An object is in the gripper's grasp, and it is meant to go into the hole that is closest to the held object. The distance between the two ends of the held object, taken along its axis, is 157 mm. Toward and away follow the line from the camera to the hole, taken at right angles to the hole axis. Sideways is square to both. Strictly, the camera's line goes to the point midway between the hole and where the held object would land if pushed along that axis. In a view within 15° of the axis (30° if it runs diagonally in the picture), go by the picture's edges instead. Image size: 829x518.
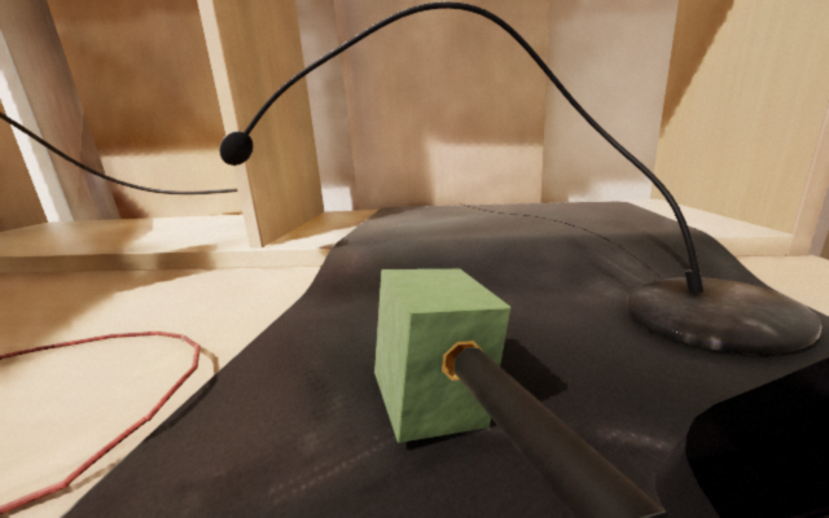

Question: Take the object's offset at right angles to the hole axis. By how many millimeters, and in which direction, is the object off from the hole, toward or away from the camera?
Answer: 3.2 mm toward the camera

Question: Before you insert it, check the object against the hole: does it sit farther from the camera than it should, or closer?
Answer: Closer

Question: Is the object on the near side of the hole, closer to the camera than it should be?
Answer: Yes

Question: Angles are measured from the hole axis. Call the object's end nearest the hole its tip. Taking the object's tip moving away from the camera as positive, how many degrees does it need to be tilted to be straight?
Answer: -8°

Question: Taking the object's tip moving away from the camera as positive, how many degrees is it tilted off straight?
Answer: 8°
